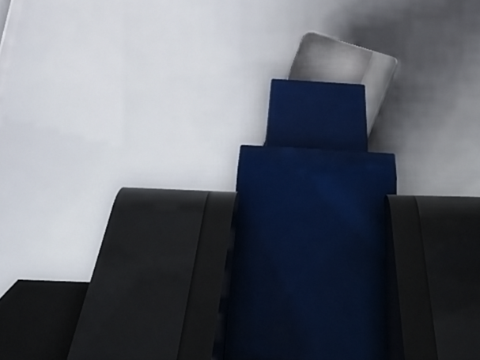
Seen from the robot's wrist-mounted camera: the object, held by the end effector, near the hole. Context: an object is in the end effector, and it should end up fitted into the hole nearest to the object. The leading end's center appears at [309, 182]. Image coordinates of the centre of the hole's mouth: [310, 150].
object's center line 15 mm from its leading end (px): [304, 337]
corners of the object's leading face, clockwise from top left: [271, 78], [365, 84], [342, 275], [258, 271]
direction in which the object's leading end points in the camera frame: [-0.04, -0.49, 0.87]
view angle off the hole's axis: 33.0°
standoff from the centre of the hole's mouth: 3.9 mm
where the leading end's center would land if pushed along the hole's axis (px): [310, 153]
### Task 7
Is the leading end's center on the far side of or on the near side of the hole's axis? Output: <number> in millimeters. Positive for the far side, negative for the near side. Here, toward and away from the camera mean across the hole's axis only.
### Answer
0.3
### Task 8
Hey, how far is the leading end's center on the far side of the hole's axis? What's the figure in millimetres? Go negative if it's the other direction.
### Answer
0.3
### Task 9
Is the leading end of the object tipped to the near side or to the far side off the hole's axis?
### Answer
near side
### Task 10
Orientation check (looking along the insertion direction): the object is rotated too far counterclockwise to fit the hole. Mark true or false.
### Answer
True
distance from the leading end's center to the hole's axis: 0.3 mm
